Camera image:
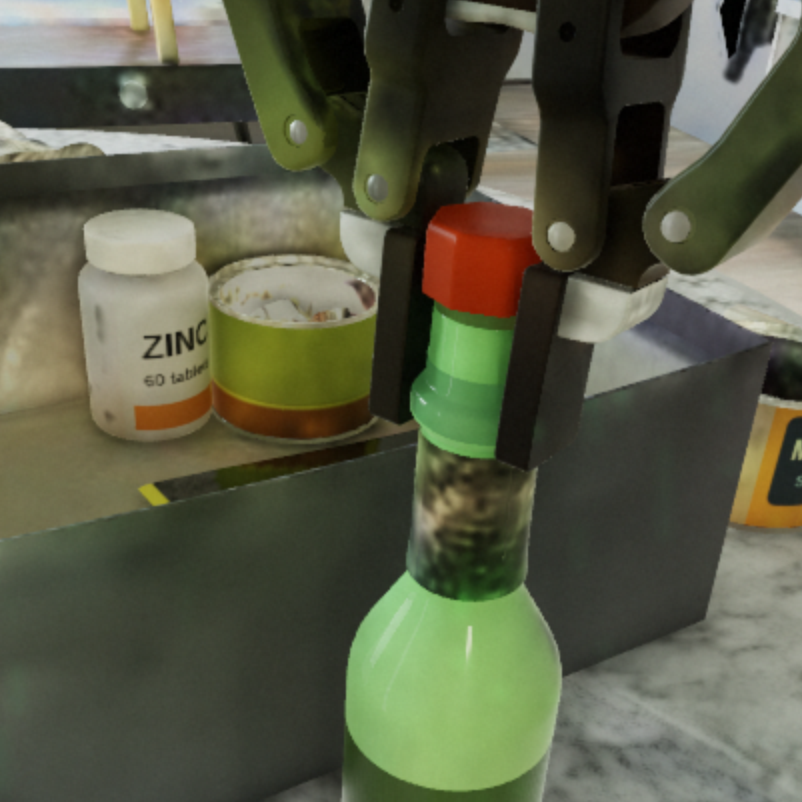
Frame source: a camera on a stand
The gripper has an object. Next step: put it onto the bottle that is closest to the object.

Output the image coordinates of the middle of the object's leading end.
(487, 292)
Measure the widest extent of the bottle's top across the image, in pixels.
117
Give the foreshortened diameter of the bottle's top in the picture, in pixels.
45
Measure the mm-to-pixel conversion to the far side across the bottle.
2.1
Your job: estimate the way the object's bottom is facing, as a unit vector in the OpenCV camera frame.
[-0.07, 0.85, 0.51]
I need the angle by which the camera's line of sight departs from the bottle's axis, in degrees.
68
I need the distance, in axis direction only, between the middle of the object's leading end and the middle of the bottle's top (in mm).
3
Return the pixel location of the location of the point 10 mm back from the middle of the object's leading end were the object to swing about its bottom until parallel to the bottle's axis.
(493, 239)
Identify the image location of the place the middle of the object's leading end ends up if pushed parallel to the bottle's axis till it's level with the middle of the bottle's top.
(486, 308)
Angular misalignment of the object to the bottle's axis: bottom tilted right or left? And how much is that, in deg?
0°
